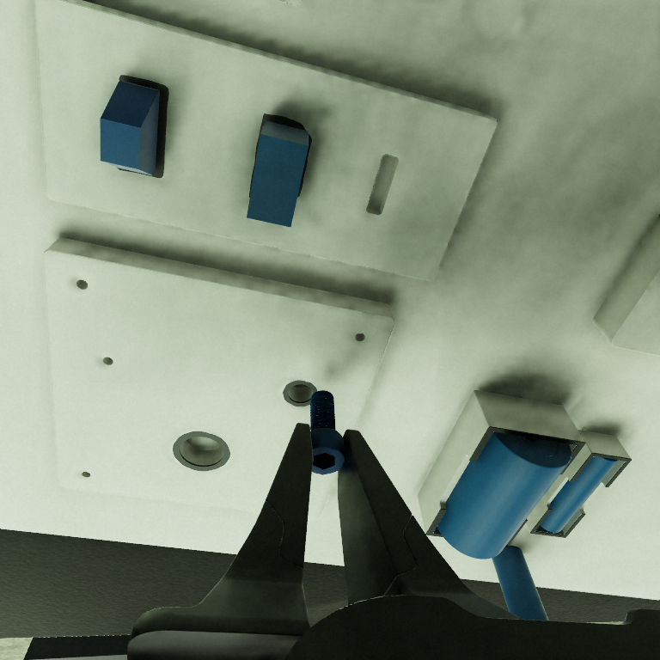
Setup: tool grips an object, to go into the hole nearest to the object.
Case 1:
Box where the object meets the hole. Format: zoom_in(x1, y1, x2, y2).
zoom_in(250, 340, 390, 480)
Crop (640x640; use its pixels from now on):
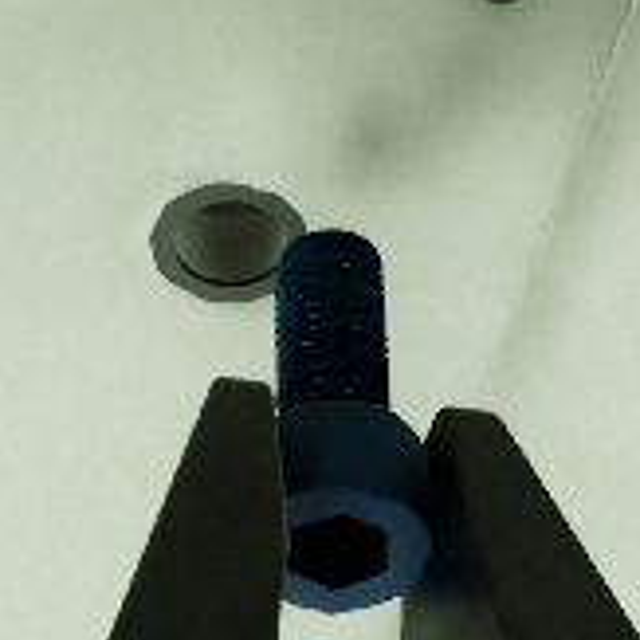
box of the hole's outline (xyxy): [174, 201, 287, 287]
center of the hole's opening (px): [230, 245]
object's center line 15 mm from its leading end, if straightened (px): [334, 406]
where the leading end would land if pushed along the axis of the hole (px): [326, 195]
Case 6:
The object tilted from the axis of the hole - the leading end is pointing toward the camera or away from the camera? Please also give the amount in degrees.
toward, 1°
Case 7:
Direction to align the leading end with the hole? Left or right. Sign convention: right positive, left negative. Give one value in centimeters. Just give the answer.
-0.77
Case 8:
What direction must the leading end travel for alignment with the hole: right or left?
left
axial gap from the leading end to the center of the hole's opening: 0.81 cm
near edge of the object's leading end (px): [329, 222]
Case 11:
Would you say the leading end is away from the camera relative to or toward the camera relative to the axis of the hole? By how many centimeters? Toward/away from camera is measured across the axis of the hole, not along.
toward, 0.51 cm
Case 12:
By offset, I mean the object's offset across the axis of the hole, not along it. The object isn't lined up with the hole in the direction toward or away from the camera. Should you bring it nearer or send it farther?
Farther
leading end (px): [328, 263]
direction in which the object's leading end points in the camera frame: [-0.04, -0.57, 0.82]
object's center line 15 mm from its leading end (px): [333, 408]
